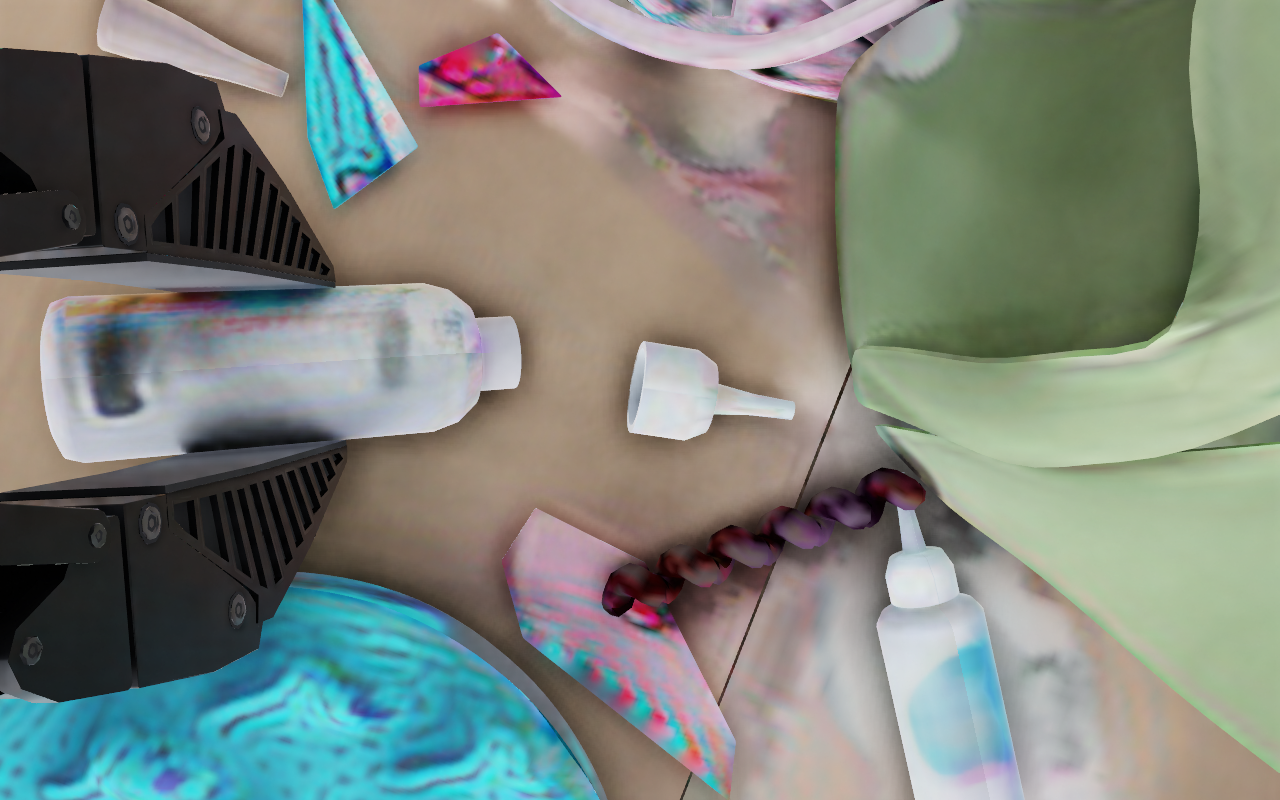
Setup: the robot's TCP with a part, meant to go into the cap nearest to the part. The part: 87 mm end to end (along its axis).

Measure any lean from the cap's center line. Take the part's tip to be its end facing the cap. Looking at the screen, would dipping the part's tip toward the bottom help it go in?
Yes
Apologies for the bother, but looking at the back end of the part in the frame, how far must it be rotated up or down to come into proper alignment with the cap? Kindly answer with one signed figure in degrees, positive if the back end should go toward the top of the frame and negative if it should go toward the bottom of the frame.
+12°
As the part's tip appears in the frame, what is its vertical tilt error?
Tip tilted up
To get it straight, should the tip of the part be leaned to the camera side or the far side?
Lean it 13° to the camera side.
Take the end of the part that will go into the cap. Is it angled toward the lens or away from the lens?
Away from the lens
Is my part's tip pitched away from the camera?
Yes.
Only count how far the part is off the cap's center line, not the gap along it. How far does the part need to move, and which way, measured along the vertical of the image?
3.2 mm toward the bottom
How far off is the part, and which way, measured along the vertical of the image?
3.2 mm toward the top
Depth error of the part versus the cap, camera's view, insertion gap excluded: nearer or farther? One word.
farther
